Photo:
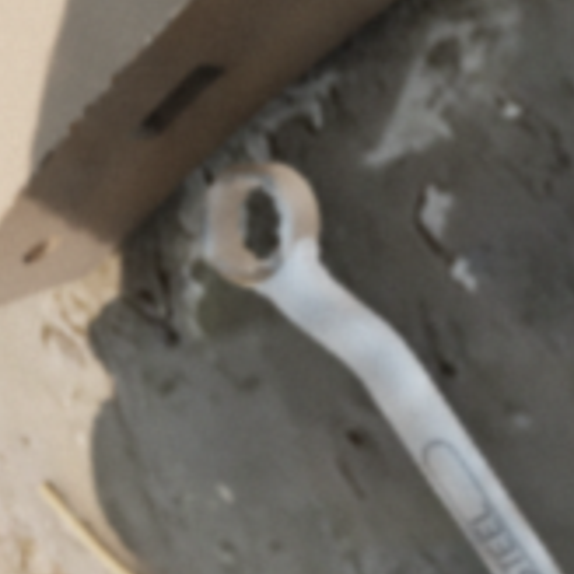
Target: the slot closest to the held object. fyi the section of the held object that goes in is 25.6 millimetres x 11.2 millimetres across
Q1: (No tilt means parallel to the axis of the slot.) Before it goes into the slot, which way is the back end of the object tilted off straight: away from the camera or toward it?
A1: The back end is tilted 7.2° toward the camera.
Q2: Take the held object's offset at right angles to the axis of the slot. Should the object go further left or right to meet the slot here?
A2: left
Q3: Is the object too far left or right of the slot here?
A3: right
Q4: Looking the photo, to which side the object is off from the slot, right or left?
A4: Right
